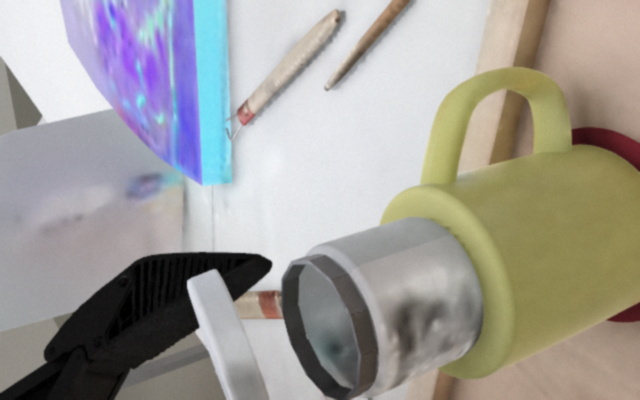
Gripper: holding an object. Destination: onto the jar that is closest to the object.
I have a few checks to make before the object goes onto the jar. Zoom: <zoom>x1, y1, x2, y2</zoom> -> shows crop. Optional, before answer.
<zoom>170, 150, 420, 400</zoom>
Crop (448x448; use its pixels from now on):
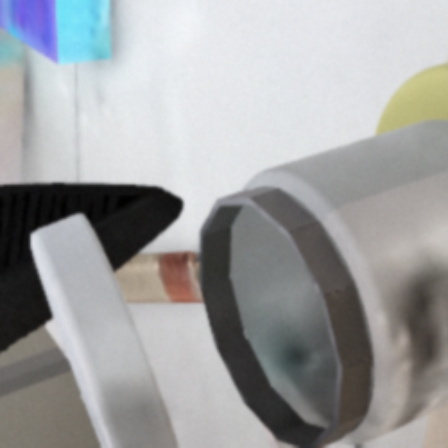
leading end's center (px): (133, 357)
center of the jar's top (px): (264, 322)
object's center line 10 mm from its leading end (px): (84, 377)
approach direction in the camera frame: [0.84, -0.23, 0.50]
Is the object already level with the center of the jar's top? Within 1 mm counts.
no
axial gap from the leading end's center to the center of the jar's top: 26.6 mm
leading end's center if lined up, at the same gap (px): (146, 368)
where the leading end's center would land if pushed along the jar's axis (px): (250, 313)
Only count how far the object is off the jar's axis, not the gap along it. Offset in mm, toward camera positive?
-4.6 mm
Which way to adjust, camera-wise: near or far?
Near.
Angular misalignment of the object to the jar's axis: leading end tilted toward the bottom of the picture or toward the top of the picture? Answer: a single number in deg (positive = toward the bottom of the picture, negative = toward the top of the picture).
-2
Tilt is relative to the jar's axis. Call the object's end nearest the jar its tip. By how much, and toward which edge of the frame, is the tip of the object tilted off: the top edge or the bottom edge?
2° toward the top edge
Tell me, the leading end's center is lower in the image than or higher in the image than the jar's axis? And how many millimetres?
higher, 2.7 mm
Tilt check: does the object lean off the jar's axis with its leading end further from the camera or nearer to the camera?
nearer
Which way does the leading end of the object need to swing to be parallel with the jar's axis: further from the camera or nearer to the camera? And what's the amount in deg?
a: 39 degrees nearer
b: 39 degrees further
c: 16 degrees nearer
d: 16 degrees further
d
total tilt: 16 degrees
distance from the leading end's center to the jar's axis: 5.4 mm
